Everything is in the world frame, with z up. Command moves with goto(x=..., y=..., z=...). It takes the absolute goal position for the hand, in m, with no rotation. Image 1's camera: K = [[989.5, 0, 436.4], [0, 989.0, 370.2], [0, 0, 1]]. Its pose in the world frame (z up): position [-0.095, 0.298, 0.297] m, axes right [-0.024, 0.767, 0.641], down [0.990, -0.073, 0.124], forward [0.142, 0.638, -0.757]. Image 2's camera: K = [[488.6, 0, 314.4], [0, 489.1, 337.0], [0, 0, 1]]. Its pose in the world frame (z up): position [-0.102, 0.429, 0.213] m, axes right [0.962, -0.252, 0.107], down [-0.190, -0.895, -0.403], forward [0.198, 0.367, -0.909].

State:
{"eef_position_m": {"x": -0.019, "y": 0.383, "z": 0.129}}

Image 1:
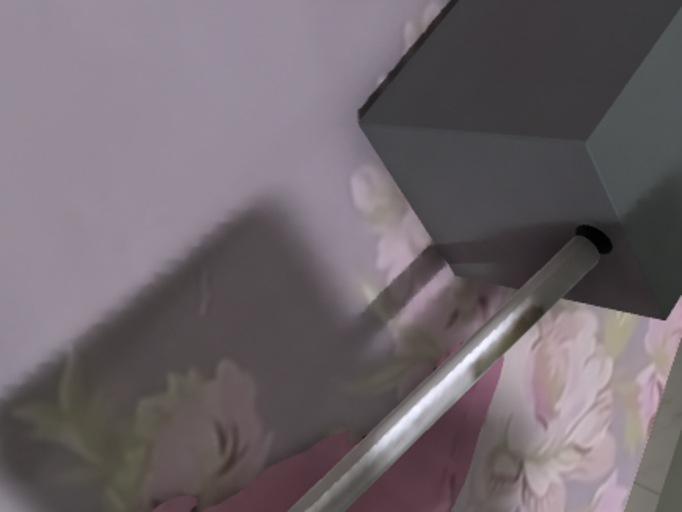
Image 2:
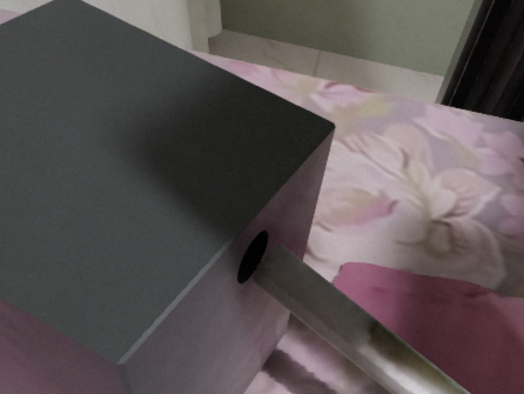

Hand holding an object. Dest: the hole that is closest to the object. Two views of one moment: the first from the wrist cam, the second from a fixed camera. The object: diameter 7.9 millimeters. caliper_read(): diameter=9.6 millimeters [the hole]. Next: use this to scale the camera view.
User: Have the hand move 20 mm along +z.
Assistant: goto(x=-0.019, y=0.383, z=0.149)
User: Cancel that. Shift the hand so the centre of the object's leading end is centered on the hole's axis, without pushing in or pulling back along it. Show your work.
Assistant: Now at {"x": -0.019, "y": 0.383, "z": 0.129}
Move by {"x": -0.001, "y": -0.001, "z": 0.002}
x: -0.019 - 0.001 = -0.020
y: 0.383 - 0.001 = 0.382
z: 0.129 + 0.002 = 0.131
So: goto(x=-0.020, y=0.382, z=0.131)
